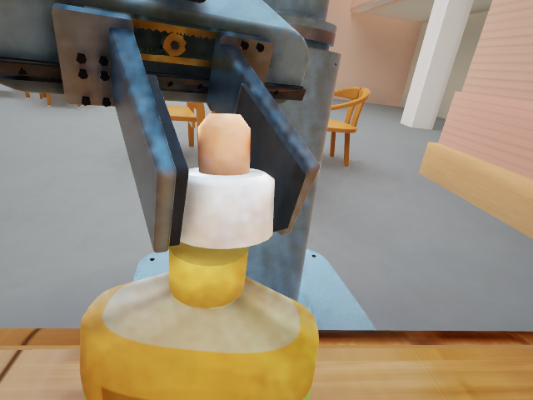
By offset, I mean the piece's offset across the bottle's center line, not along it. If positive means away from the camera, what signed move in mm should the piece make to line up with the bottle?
-1.6 mm
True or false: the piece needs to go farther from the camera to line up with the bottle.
False
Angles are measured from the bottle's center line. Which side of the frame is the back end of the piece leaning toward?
Left
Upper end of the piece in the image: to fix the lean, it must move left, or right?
right
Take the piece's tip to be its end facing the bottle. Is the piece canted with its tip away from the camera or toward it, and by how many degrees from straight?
Tip toward the camera, 10°
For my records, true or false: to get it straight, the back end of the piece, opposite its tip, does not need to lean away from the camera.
True
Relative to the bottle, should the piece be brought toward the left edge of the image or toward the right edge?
It should be brought toward the left edge.
